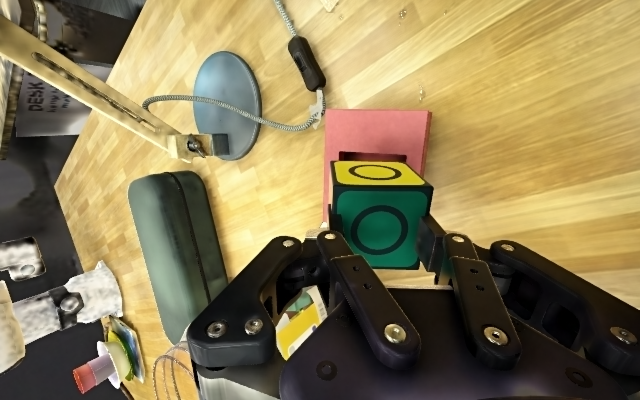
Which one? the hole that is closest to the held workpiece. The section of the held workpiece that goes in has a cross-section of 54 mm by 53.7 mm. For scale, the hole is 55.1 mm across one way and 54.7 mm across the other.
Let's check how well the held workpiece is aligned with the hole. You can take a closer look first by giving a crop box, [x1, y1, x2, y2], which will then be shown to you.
[290, 130, 450, 290]
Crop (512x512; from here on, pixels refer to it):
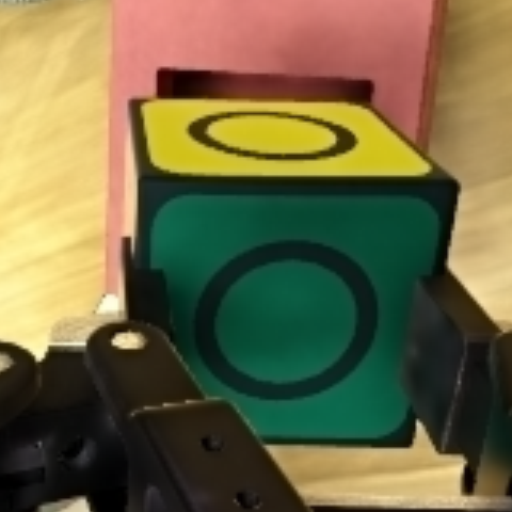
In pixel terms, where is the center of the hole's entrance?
(254, 178)
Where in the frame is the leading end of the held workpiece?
(239, 210)
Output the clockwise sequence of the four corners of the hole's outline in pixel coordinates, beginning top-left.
(156, 67), (375, 79), (352, 289), (148, 265)
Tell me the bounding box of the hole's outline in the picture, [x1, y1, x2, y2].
[148, 67, 375, 289]
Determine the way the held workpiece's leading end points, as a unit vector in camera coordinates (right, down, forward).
[0.01, -0.37, 0.93]
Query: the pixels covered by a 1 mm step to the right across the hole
3.8
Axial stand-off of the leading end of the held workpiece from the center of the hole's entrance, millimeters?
Hard to tell when looking along the axis: probably 23 to 47 mm. A side view would settle it.
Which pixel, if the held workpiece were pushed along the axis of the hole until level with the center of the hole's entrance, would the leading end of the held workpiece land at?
(257, 183)
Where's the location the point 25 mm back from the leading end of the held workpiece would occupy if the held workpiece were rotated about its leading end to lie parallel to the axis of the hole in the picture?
(221, 240)
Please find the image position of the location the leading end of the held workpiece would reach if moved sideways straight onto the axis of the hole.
(236, 205)
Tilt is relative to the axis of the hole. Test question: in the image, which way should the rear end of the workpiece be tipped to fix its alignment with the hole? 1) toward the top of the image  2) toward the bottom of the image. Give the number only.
1
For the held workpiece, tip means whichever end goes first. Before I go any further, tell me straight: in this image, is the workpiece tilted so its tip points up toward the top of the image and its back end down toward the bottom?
Yes
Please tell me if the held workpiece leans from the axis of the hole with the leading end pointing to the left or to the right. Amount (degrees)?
17 deg left
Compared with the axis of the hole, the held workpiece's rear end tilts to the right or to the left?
right
